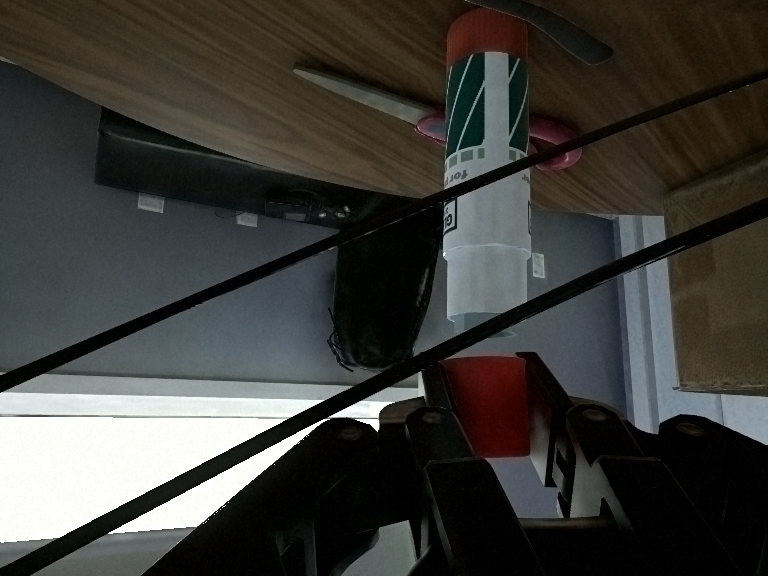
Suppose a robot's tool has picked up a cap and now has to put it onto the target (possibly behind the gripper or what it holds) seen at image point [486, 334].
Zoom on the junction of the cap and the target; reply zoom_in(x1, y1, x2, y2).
zoom_in(390, 300, 560, 470)
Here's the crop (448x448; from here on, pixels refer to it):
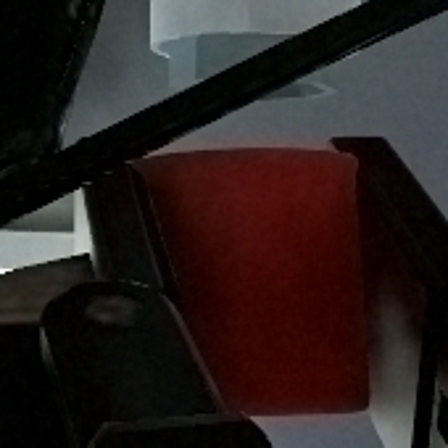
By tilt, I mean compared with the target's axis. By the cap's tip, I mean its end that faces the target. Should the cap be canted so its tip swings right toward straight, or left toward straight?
Right
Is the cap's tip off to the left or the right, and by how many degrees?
The left, 3.6°
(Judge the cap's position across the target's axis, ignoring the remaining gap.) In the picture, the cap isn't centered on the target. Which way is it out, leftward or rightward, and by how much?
Leftward, 1.8 mm
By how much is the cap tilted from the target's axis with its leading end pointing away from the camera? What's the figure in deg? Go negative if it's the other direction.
2.1
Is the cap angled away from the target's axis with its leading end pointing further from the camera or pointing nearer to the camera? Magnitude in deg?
Further, 2.1°
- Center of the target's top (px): (253, 90)
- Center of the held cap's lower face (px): (236, 163)
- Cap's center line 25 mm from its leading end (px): (250, 397)
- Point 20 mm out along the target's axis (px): (253, 271)
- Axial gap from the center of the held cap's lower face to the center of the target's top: 8.2 mm
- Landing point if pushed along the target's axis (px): (237, 90)
